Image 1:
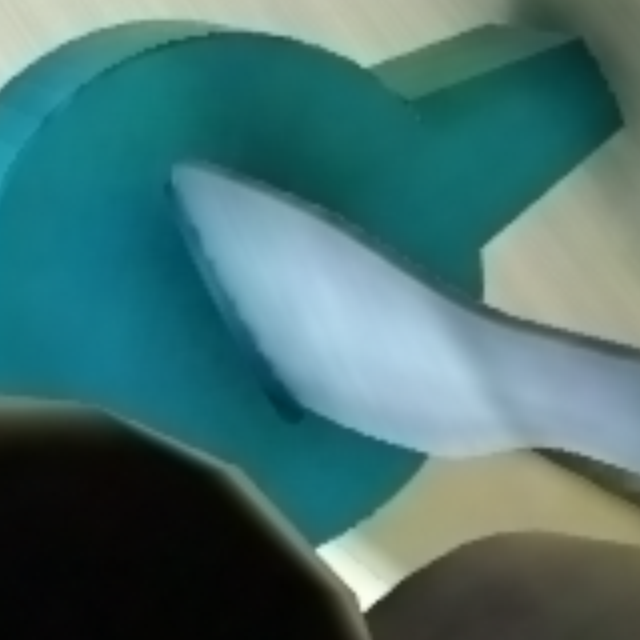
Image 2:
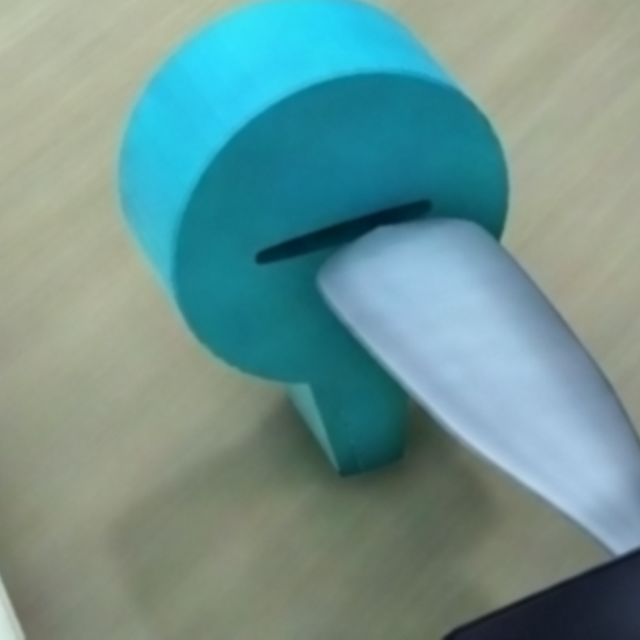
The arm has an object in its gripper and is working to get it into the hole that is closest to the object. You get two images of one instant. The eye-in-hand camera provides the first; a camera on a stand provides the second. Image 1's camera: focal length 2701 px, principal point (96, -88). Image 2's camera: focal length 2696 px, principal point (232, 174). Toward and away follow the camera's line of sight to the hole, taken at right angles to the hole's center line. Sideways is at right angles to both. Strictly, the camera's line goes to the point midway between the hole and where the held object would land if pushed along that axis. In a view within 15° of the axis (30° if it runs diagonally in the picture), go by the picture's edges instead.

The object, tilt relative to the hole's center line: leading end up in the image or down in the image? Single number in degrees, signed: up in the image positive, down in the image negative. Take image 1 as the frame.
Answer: -3

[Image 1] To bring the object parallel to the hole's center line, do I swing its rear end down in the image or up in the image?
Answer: down

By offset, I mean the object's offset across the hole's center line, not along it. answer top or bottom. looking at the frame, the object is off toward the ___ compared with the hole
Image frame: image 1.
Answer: top

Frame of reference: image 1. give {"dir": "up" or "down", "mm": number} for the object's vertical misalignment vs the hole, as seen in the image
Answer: {"dir": "up", "mm": 2}

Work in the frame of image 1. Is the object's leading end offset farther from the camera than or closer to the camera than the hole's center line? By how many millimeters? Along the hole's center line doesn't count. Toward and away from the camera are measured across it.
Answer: 3 mm closer
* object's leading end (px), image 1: (220, 272)
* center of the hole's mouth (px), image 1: (235, 301)
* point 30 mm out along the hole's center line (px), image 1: (359, 366)
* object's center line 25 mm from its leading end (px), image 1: (326, 304)
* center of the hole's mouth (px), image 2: (344, 232)
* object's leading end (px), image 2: (380, 231)
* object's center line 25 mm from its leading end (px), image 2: (471, 345)
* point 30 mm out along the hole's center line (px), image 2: (442, 363)
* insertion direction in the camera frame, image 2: [-0.33, -0.48, 0.81]
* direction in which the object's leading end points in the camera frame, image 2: [-0.37, -0.50, 0.78]
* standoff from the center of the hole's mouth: 3 mm
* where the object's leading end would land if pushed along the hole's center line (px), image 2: (371, 220)
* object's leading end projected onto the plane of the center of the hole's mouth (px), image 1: (209, 267)
